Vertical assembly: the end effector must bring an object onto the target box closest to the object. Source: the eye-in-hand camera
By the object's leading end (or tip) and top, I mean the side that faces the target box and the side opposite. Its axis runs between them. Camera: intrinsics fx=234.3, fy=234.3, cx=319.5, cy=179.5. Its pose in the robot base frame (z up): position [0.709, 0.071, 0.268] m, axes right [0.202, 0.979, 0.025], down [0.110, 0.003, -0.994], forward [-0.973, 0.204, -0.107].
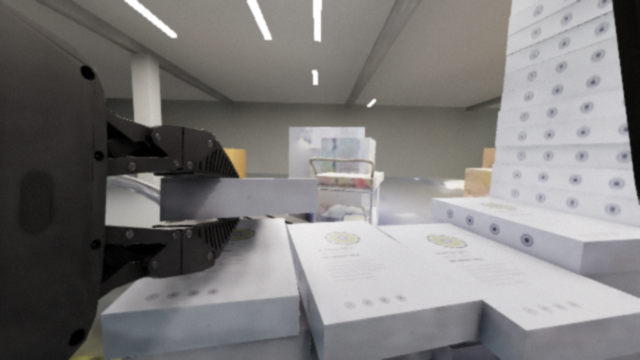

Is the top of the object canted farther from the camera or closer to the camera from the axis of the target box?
Farther

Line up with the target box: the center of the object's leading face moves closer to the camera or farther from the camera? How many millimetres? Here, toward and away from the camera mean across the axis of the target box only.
Unclear from this view: somewhere between 35 mm closer and 23 mm closer. I'd look again from closer, or from another side.
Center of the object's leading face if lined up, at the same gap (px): (232, 218)

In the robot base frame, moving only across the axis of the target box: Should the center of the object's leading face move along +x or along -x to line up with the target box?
+x

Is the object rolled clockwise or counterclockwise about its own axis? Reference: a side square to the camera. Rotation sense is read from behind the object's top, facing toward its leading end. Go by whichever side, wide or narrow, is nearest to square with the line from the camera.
Counterclockwise
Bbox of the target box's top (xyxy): [99, 217, 300, 315]

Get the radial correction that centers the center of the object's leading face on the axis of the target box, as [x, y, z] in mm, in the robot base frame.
[28.6, -2.7, 0.0]
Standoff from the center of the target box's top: 28 mm

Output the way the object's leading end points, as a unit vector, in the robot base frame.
[0.19, 0.02, -0.98]

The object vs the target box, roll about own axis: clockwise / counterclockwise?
Counterclockwise
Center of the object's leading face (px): (239, 211)
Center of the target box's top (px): (232, 244)
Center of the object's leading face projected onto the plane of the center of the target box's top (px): (239, 235)

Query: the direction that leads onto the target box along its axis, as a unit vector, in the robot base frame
[0.00, 0.00, -1.00]
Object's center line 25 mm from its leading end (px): (239, 188)
